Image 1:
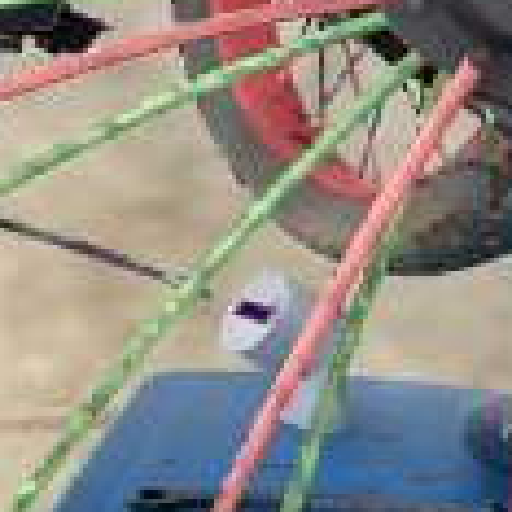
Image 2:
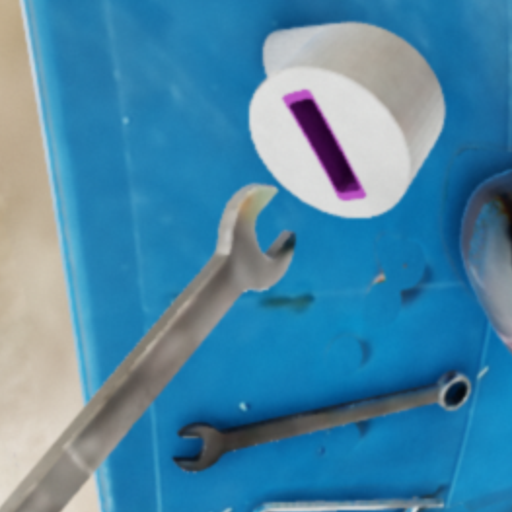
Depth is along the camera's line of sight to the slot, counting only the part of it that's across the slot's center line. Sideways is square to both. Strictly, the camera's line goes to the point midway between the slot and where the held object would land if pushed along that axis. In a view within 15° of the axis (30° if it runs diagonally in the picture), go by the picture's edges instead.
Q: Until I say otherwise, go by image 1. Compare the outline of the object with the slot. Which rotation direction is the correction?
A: Counterclockwise
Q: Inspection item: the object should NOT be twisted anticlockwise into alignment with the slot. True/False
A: False
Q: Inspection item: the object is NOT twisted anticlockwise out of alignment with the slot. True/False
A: True
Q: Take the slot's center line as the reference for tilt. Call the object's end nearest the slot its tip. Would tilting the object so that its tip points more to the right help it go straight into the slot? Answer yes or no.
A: no
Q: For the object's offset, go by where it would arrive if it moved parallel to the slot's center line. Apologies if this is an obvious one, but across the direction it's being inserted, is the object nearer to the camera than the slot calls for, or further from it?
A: nearer
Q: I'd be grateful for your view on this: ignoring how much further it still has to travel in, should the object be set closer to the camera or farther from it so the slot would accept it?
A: farther
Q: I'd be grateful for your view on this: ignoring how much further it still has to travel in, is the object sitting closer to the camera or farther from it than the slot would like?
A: closer
